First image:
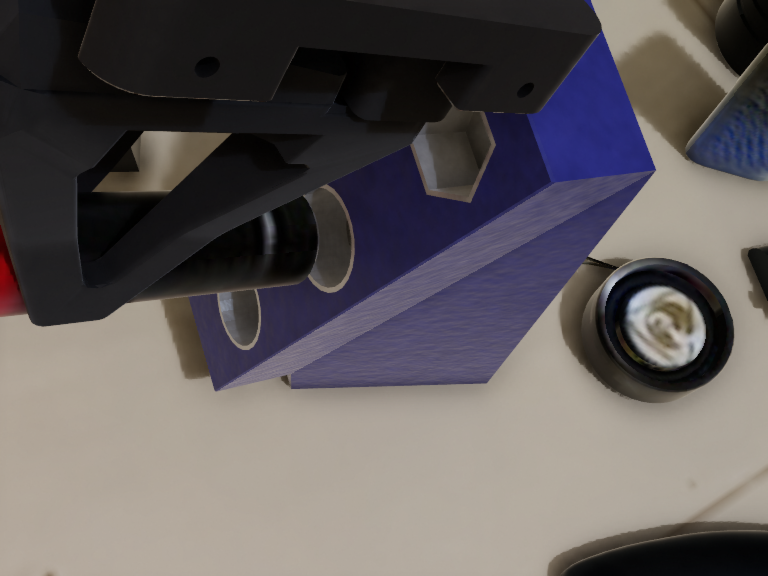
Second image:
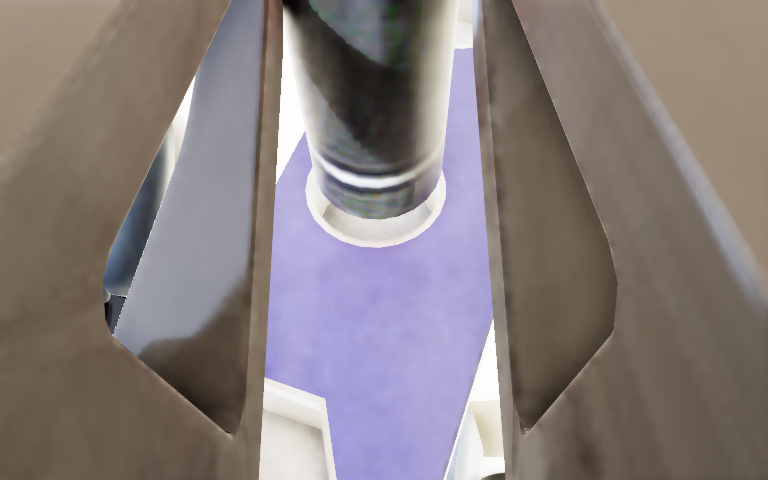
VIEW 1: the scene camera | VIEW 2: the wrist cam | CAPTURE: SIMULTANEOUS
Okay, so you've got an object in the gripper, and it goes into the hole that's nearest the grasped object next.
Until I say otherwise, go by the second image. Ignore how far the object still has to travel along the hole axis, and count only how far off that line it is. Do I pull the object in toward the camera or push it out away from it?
Push it out away from the camera, 1.6 mm.
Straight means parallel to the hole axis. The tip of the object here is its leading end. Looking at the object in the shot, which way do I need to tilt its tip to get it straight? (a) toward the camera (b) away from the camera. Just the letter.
a
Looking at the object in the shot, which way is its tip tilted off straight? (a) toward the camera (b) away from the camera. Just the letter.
b
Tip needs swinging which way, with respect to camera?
Toward the camera.
